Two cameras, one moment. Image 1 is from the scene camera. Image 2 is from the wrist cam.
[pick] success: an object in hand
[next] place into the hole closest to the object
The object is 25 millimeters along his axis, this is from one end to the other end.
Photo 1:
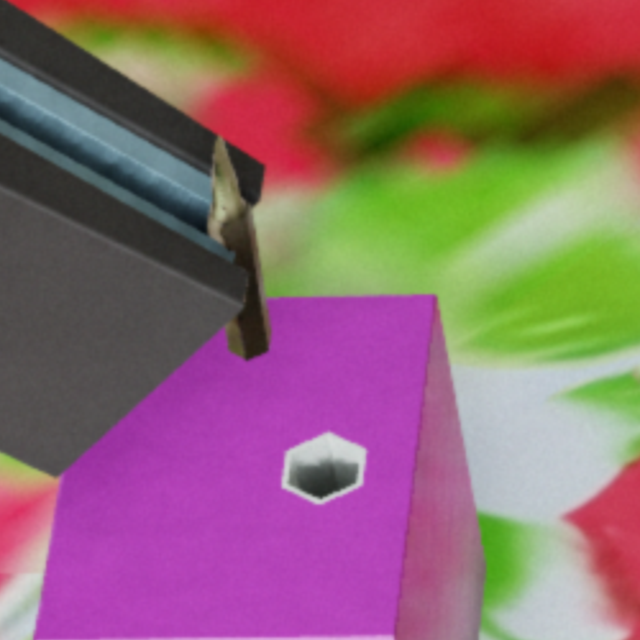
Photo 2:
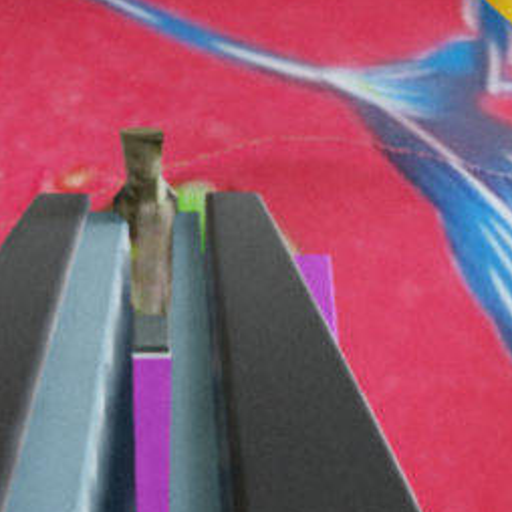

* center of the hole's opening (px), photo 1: (324, 468)
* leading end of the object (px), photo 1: (250, 344)
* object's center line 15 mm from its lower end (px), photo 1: (231, 226)
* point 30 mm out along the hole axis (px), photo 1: (277, 242)
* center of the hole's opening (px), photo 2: (150, 325)
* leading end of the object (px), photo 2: (151, 296)
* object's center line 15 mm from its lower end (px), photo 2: (146, 209)
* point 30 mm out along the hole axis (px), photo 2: (144, 181)
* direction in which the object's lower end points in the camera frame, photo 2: [0.02, 0.49, 0.87]
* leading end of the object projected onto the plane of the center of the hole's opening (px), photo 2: (153, 362)
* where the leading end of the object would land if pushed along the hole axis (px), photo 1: (278, 471)
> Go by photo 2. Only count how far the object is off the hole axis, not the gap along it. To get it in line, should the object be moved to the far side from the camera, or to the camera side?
To the far side from the camera, 4.2 mm.
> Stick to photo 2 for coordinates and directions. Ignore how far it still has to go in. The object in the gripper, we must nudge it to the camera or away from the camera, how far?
Away from the camera, 4.2 mm.
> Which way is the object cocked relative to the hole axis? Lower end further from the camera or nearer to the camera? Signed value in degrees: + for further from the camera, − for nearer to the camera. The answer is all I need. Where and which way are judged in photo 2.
-1.7
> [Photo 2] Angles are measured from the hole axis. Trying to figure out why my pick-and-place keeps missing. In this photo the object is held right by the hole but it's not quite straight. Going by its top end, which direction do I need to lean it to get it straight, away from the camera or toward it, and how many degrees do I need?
Toward the camera, 1.7°
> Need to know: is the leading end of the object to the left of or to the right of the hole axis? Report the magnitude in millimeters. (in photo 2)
0.2 mm right
